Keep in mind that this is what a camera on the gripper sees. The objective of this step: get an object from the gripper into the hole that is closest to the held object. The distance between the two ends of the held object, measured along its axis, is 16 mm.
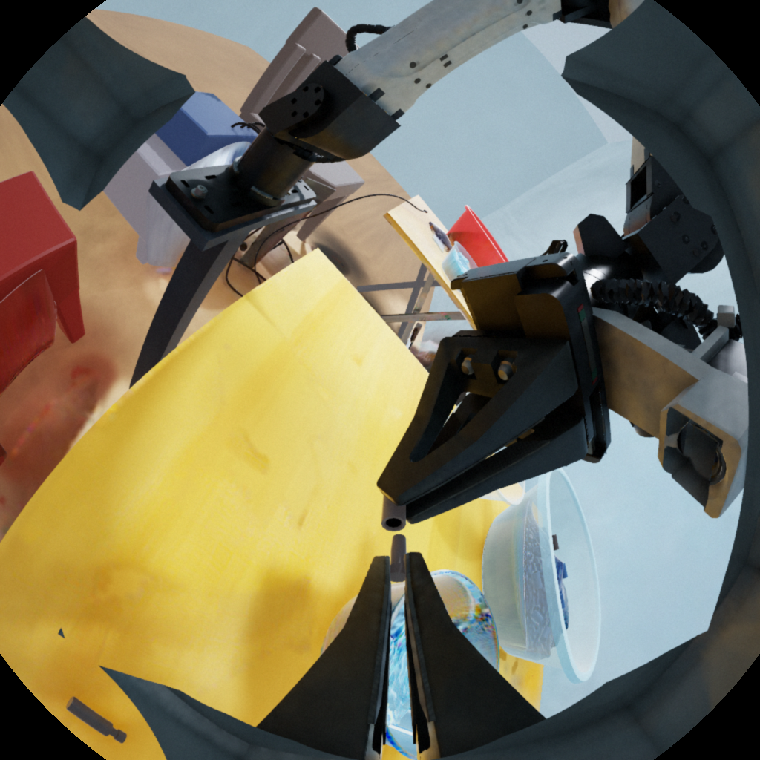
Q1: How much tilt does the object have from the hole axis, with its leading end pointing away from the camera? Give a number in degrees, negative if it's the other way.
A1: -1

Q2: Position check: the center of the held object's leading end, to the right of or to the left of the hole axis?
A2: Right

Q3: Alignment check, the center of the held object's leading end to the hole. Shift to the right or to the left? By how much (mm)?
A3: 2.1 mm left

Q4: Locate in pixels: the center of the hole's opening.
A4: (393, 524)

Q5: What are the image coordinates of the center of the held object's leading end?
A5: (399, 538)

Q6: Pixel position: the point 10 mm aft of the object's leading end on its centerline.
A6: (398, 561)

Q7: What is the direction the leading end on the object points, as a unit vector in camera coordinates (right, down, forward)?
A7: [0.07, -0.42, 0.90]

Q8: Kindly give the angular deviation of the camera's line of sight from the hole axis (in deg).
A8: 50

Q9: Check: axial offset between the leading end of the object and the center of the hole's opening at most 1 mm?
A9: No

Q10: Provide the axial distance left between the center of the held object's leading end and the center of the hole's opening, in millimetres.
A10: 4.6

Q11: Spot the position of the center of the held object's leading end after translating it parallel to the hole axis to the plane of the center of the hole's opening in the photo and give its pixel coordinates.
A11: (399, 528)

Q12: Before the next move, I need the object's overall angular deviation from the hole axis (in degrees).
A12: 1
